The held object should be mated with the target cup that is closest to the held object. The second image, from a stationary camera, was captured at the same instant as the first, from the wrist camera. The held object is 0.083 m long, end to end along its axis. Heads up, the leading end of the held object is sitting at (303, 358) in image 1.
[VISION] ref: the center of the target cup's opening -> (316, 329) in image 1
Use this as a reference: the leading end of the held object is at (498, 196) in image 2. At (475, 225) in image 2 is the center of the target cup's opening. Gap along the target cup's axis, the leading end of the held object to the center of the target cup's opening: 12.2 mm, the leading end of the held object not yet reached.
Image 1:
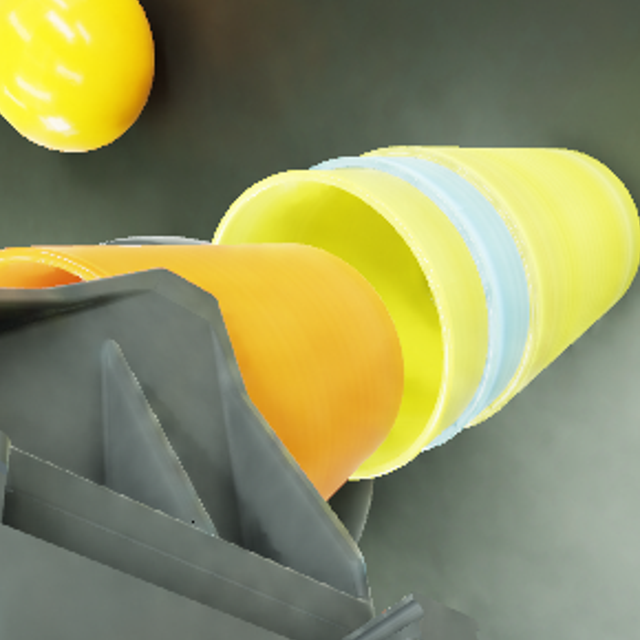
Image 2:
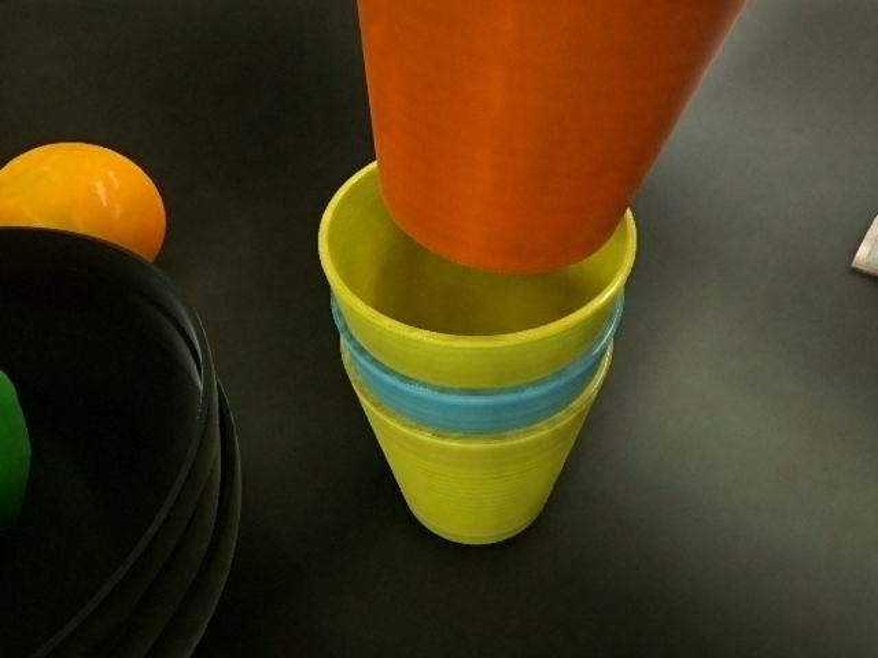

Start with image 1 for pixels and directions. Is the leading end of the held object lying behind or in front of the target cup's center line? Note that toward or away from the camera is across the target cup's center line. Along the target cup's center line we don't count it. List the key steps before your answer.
Image 1: leading end at (303, 358), target cup at (316, 329)
Image 2: leading end at (498, 196), target cup at (475, 225)
Let g be the gap along the axis, d the offset away from image 1's camera, and s the offset downward in image 1
s ≈ 5.2 mm
In image 1 it looks 5.1 mm out along the axis: 0.69 g + 0.73 d - 0.01 s = 5.1
In image 2 it looks 5.2 mm across the axis (right is positive): -0.98 d + 0.18 s = 5.2
Solving: g = 12.1 mm, d = -4.4 mm
=> In front
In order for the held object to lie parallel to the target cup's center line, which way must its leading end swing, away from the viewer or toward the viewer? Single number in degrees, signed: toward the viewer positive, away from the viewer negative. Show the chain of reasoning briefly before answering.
Leading end at (303, 358)
20 mm back along its center line: (254, 379)
If it were straight, that would be at (245, 381)
The difference has a component of 8.4 px toward the viewer
At about 3.04 px/mm, that's 8.4 / 3.04 = 2.8 mm
Its tail end leans asin(2.8 / 20) = 8° that way, so its leading end points away from the viewer
=> 8
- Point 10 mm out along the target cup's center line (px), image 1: (289, 340)
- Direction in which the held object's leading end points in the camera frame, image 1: [0.61, -0.23, 0.76]
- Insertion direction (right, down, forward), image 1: [0.70, -0.26, 0.66]
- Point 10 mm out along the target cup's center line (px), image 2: (476, 192)
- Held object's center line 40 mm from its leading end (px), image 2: (532, 26)
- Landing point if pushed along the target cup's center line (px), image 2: (497, 236)
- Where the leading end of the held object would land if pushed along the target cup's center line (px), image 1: (336, 345)
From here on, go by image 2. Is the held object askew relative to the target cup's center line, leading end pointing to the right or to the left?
Left
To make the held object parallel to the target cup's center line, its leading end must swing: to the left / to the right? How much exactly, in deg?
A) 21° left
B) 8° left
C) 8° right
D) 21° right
C
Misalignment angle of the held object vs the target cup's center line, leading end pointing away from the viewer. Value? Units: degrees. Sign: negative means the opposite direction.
-1
